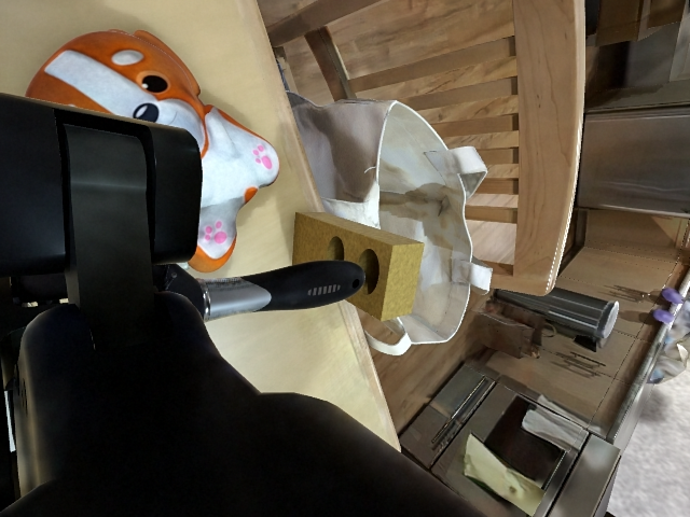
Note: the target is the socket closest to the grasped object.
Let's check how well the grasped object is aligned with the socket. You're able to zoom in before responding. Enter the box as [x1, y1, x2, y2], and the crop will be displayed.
[210, 170, 400, 360]
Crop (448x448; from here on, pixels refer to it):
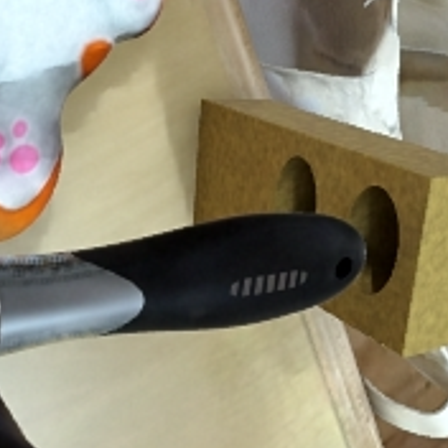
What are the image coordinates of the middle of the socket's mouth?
[371, 240]
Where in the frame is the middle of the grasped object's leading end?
[362, 253]
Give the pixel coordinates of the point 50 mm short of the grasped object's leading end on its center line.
[220, 276]
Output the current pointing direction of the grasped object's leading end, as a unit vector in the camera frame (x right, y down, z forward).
[0.75, -0.08, 0.65]
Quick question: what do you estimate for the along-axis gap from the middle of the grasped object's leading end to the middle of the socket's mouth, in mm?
6.1 mm
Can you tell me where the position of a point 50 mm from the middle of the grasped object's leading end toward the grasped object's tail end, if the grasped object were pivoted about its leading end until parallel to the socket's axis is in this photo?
[217, 275]
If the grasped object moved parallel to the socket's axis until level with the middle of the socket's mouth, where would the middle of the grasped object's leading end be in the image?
[377, 251]
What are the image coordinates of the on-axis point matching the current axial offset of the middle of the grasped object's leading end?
[356, 243]
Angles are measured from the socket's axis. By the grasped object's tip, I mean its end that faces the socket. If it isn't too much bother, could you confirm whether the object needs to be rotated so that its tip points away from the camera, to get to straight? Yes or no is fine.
No
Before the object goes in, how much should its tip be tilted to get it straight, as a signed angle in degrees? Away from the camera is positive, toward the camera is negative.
-2°
